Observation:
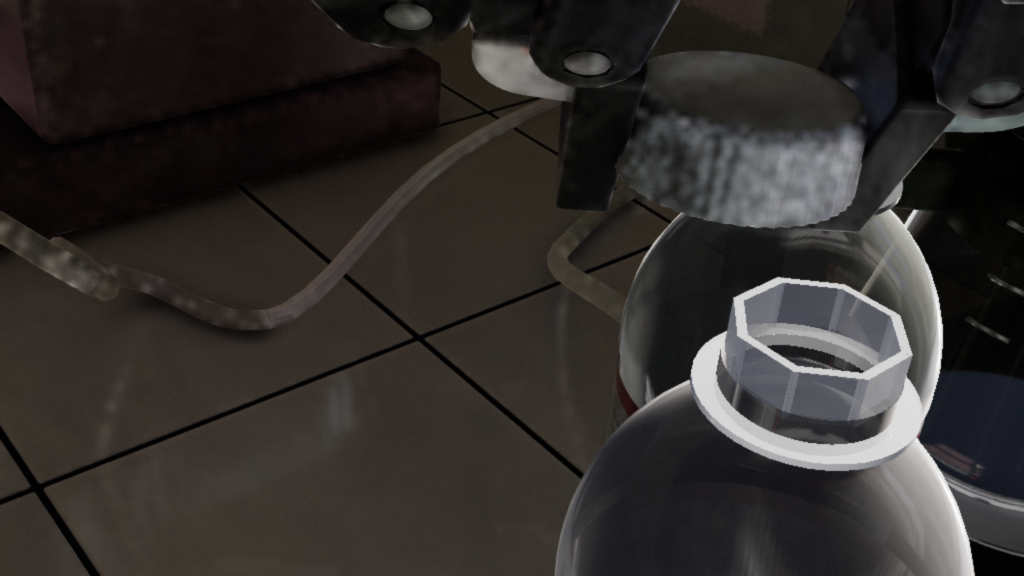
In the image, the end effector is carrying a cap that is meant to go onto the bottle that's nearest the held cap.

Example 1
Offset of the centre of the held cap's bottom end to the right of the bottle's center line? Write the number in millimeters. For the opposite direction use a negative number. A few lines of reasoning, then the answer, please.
Lower end at (731, 174), bottle at (820, 324)
Gap along the axis ≈ 22.1 mm
Pushed straight on, it lands at (705, 320)
Its miss has a component of 113.7 px to the left
Scale that way ≈ 7.59 px/mm
Offset = 113.7 / 7.59 = 15.0 mm
Answer: -15.0
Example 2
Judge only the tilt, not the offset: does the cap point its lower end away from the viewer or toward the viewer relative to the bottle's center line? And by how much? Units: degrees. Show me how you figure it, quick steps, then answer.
If it were straight, the cap would be seen about 64° from end-on
It's seen about 67° from end-on
Its top leans 67 - 64 = 3° away from the viewer, so its lower end points toward the viewer
Answer: toward, 3 degrees
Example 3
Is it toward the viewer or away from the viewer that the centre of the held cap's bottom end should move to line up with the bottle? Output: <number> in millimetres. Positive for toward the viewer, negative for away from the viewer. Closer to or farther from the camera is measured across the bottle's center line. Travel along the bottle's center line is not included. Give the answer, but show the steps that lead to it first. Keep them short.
Lower end at (731, 174), bottle at (820, 324)
Gap along the axis ≈ 22.1 mm
Pushed straight on, it lands at (705, 320)
Its miss has a component of 19.9 px toward the viewer
Scale that way ≈ 4.04 px/mm
Offset = 19.9 / 4.04 = 4.9 mm
Answer: -4.9
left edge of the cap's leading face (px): (614, 152)
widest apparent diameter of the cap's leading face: 244 px
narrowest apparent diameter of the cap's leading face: 95 px
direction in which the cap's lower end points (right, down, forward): [-0.08, 0.87, 0.49]
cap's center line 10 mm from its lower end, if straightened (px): (745, 100)
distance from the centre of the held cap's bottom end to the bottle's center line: 15.8 mm
